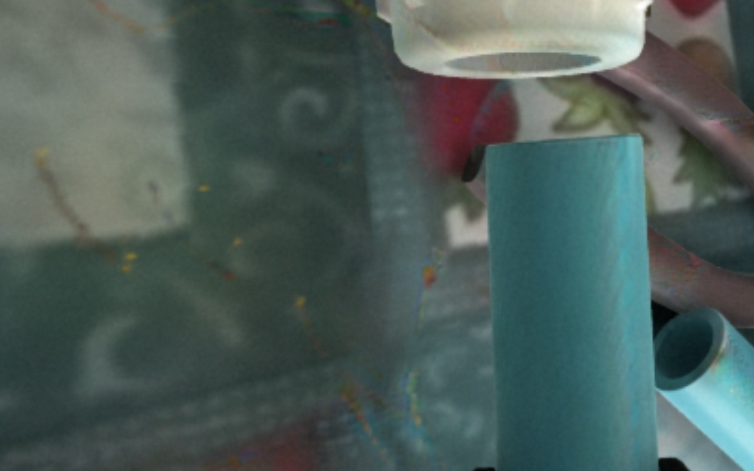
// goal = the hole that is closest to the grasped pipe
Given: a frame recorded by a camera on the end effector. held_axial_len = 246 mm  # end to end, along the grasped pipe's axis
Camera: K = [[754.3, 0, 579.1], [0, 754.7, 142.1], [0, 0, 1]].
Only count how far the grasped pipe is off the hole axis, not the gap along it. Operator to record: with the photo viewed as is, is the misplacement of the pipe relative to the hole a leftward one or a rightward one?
Rightward
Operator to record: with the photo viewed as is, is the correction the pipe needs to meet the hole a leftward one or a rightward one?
Leftward
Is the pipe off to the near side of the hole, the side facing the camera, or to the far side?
near
